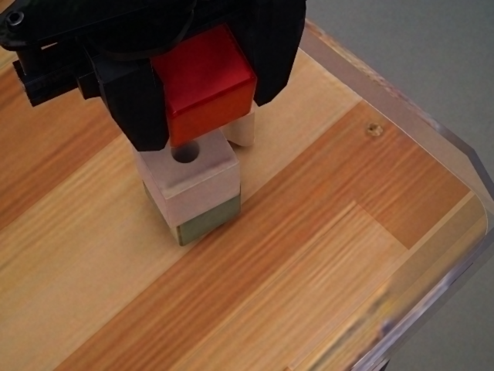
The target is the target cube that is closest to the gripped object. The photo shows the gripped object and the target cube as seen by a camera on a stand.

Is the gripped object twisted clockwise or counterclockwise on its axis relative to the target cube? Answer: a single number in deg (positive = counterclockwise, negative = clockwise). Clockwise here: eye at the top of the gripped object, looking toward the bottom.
-1
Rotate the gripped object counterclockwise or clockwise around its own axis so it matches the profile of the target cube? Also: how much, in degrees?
Counterclockwise, 1 degree
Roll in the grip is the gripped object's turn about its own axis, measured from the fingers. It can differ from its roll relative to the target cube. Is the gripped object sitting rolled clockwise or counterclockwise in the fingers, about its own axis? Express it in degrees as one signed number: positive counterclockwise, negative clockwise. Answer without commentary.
0
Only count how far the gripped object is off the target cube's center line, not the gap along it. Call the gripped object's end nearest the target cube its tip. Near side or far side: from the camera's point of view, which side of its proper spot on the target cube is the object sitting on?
Far side
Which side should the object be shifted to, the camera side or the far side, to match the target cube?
The camera side, 2.4 mm.
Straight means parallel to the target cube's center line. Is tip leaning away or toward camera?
away
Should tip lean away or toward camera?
toward
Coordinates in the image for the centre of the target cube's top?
(184, 148)
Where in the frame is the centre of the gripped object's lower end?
(190, 93)
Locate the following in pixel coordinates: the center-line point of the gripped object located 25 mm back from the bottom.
(192, 61)
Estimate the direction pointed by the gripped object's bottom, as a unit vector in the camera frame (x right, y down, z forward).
[-0.08, 0.30, 0.95]
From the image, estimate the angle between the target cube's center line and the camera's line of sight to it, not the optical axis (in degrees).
27 degrees
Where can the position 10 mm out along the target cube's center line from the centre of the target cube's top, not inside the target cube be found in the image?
(182, 134)
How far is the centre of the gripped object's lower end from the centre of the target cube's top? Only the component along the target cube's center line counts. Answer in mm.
33.6 mm
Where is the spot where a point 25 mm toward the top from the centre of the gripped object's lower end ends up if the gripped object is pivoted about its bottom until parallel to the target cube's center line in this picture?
(186, 51)
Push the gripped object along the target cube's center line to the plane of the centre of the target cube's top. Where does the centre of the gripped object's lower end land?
(196, 140)
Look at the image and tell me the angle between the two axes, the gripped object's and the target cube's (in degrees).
9 degrees
